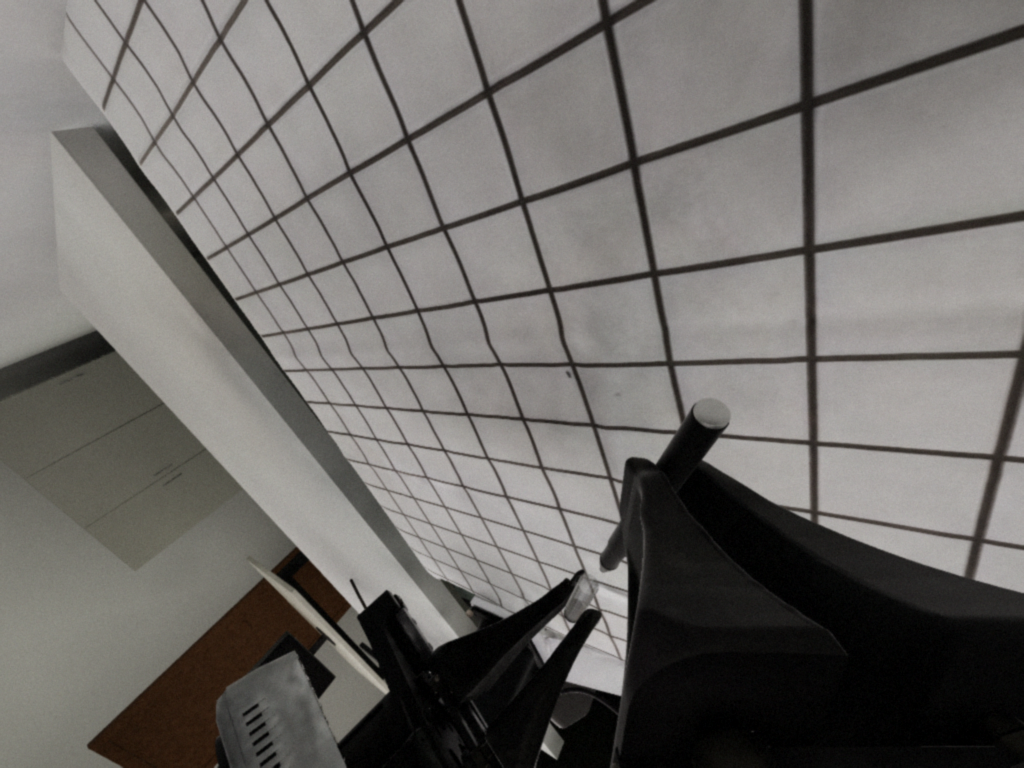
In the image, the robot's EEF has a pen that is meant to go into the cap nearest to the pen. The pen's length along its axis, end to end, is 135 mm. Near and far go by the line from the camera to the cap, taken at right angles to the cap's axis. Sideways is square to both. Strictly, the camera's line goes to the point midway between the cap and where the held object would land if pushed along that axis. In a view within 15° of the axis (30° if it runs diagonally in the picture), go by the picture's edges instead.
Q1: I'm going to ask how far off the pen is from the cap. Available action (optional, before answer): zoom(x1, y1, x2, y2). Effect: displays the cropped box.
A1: zoom(560, 520, 660, 620)
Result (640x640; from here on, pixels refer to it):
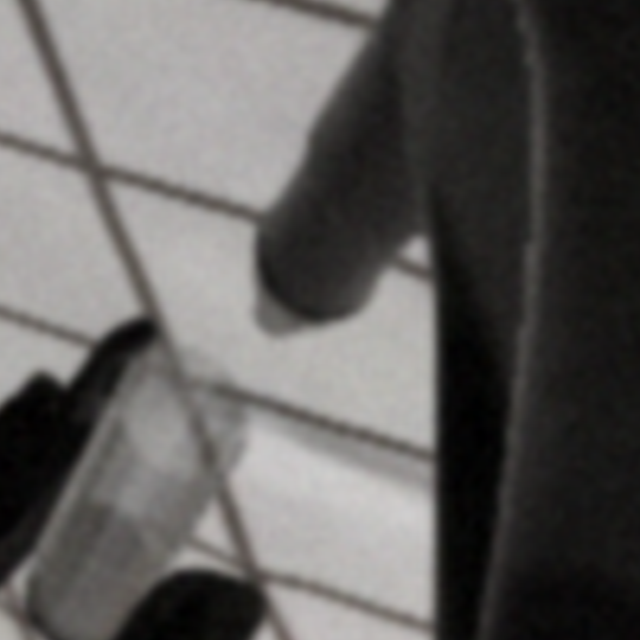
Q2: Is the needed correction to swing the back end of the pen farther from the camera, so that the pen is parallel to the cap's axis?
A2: Yes
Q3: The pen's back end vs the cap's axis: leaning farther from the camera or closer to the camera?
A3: Closer
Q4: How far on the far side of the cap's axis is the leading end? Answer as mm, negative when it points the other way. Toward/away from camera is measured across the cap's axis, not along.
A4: +10
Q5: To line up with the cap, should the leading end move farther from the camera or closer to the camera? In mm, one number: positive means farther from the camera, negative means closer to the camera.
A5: -10
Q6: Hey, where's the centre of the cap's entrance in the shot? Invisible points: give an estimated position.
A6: (182,411)
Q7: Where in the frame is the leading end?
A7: (276,313)
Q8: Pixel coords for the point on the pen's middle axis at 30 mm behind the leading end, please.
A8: (357,197)
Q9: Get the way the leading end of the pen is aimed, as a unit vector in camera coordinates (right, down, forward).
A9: [0.00, 0.62, 0.79]
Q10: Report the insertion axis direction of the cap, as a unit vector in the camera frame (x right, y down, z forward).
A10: [-0.08, 0.72, 0.69]
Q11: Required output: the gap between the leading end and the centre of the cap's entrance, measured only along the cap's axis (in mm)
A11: 1 mm
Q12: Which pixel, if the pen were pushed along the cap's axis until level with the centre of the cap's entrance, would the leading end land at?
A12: (272,320)
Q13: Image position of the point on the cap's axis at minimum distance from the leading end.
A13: (186,404)
